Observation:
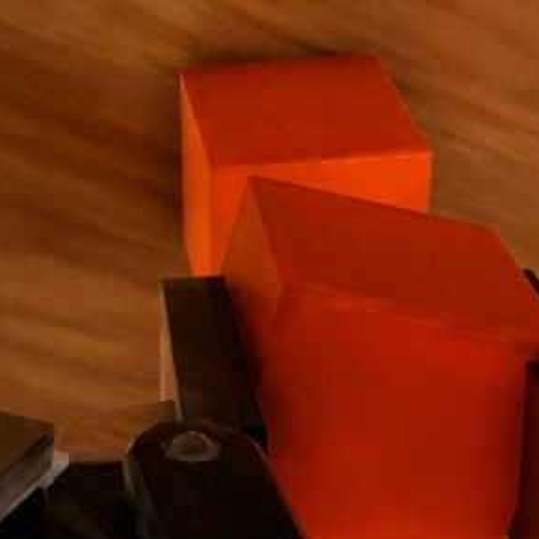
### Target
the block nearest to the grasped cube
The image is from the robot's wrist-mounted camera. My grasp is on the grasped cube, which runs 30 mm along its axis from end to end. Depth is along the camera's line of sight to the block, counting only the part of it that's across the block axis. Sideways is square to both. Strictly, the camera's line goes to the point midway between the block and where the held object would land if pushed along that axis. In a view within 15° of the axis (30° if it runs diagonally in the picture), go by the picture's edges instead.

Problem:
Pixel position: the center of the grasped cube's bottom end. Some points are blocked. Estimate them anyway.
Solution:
(336, 310)

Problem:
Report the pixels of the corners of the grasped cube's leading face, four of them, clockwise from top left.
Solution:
(248, 171), (496, 226), (418, 440), (183, 389)

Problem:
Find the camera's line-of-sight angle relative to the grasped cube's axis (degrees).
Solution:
27.8

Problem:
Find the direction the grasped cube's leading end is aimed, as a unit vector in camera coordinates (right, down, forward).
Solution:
[0.03, -0.34, 0.94]

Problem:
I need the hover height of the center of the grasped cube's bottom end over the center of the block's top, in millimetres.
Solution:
22.8

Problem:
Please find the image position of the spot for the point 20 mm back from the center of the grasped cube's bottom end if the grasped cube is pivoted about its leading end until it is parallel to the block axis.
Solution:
(378, 419)

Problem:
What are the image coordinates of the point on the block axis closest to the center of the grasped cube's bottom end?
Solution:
(359, 360)

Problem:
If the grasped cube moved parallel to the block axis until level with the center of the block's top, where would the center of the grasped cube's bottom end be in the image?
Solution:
(297, 209)

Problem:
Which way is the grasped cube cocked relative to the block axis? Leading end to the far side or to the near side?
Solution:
Far side

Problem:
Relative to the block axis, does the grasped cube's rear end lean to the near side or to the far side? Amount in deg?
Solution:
9.9° to the near side

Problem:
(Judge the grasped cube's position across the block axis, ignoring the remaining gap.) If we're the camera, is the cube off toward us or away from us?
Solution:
toward us

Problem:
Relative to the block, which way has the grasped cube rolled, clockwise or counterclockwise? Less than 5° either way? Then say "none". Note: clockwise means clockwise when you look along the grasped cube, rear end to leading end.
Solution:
Clockwise

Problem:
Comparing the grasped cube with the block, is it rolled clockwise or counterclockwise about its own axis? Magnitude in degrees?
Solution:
16.7° clockwise

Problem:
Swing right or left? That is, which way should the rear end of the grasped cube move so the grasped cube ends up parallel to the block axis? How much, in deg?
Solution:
0.0°
